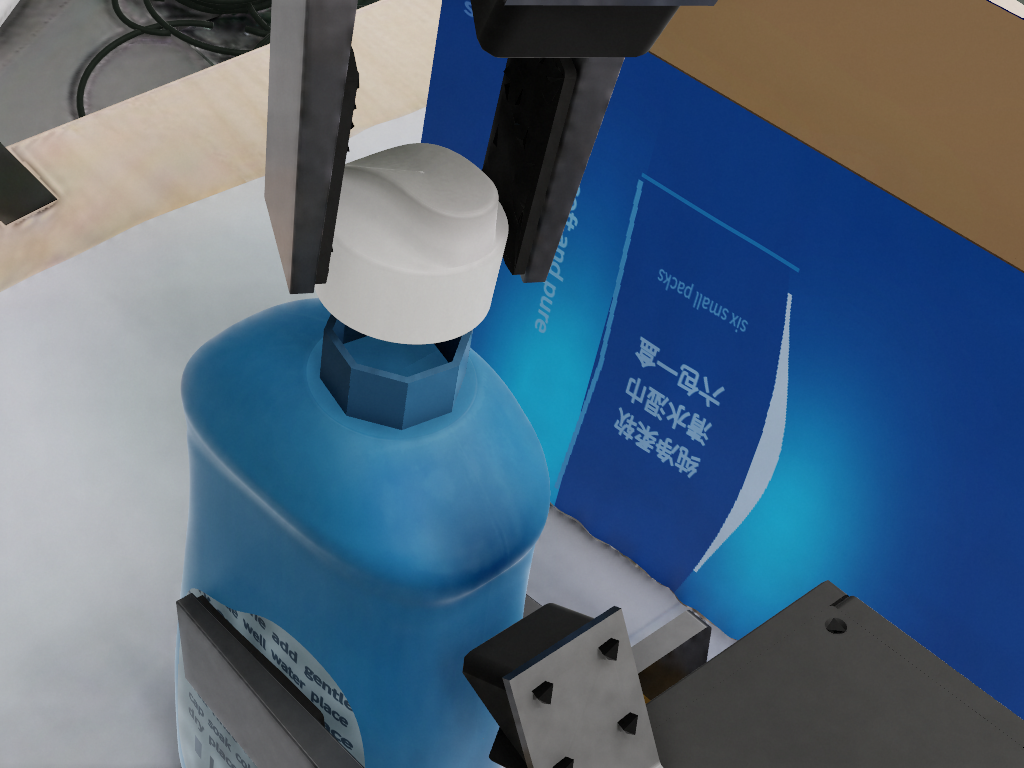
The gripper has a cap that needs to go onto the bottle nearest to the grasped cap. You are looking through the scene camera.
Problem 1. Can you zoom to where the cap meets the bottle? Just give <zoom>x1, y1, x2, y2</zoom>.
<zoom>280, 150, 680, 550</zoom>
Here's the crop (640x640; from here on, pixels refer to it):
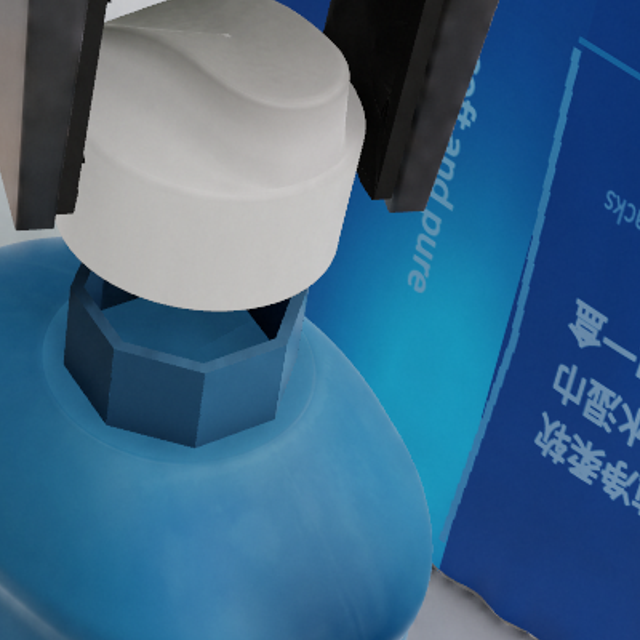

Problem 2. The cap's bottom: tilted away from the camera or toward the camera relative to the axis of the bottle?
Toward

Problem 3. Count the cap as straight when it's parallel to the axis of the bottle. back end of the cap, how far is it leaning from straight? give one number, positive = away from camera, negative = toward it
+5°

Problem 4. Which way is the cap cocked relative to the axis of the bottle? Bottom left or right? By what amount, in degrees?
Left, 2°

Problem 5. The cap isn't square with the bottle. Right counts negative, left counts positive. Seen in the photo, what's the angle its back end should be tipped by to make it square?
2°

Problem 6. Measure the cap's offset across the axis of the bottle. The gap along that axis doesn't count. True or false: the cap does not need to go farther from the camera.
True

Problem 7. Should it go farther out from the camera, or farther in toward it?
Farther in toward the camera, 2.8 mm.
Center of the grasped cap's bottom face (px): [196, 216]
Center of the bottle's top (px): [190, 284]
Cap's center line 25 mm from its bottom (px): [228, 30]
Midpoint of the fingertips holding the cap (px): [200, 135]
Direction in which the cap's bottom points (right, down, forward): [-0.17, 0.74, 0.66]
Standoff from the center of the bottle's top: 7.8 mm
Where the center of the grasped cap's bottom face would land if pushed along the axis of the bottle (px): [190, 266]
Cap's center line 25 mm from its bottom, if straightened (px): [219, 41]
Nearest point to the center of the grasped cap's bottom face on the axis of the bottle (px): [197, 234]
